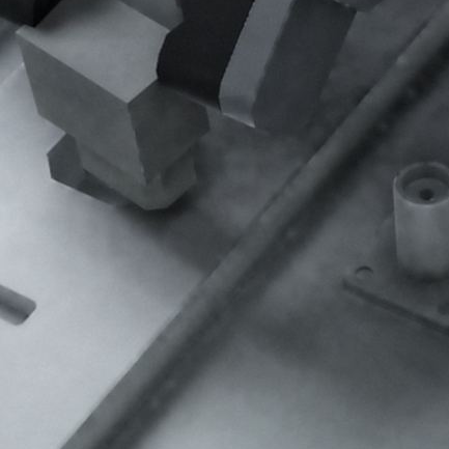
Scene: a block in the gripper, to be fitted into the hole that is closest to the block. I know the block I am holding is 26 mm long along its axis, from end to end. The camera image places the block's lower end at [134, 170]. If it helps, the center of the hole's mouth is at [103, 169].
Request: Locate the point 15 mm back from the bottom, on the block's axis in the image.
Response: [117, 97]
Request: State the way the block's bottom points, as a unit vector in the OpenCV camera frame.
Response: [0.23, 0.63, 0.74]
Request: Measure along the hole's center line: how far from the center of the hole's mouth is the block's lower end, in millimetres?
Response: 4 mm
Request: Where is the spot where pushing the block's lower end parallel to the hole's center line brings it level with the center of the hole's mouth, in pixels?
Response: [138, 192]
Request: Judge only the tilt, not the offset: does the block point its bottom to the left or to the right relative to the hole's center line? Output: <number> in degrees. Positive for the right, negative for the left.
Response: 1
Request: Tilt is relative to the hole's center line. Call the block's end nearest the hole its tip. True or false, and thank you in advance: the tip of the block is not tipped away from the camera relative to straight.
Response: False
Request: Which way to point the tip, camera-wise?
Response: Toward the camera.
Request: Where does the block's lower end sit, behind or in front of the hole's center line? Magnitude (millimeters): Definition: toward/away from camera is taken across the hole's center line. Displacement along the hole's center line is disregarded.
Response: 6 mm in front
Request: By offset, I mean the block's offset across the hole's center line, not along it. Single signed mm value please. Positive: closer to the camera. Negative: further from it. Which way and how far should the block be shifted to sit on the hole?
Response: -6
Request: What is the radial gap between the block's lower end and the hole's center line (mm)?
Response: 7
